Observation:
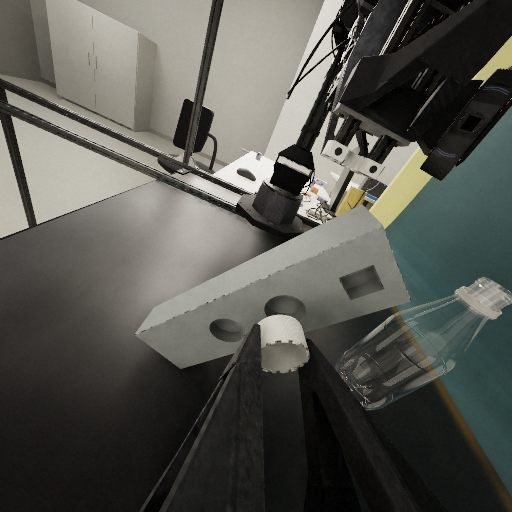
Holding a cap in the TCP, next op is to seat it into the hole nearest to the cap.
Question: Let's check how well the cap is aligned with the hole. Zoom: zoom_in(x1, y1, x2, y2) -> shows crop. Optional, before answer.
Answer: zoom_in(220, 250, 340, 370)
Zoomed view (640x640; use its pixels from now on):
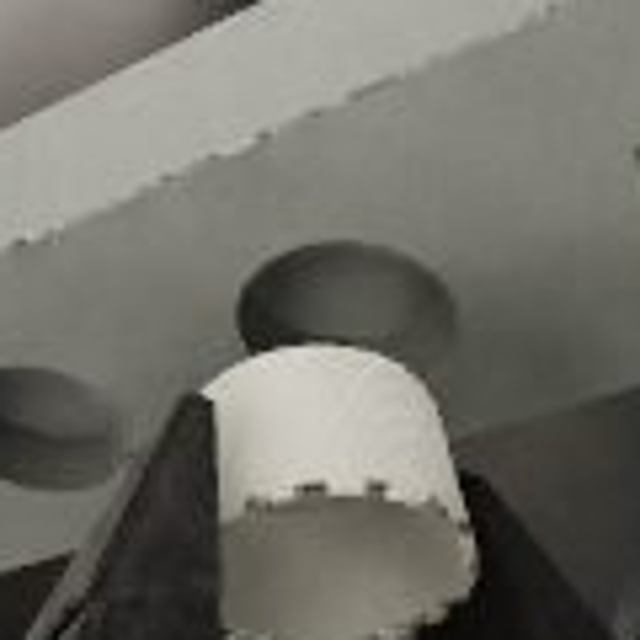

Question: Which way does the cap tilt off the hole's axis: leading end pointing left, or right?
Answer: Left

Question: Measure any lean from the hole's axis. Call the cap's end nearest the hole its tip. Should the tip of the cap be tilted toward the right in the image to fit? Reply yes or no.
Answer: yes

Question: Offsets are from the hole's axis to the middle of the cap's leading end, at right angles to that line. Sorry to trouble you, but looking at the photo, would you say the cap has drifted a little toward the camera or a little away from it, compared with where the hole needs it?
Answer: toward

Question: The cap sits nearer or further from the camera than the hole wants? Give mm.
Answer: Nearer, 10.1 mm.
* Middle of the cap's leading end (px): [308, 427]
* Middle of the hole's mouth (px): [346, 323]
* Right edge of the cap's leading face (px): [434, 419]
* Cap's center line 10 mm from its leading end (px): [319, 505]
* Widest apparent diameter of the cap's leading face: 255 px
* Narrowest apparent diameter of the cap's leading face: 164 px
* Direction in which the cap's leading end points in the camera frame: [-0.03, -0.53, 0.85]
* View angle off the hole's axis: 47°
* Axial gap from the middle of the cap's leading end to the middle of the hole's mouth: 25.6 mm
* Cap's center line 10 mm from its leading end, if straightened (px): [305, 505]
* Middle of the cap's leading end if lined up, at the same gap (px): [346, 484]
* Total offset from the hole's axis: 11.1 mm
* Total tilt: 9°
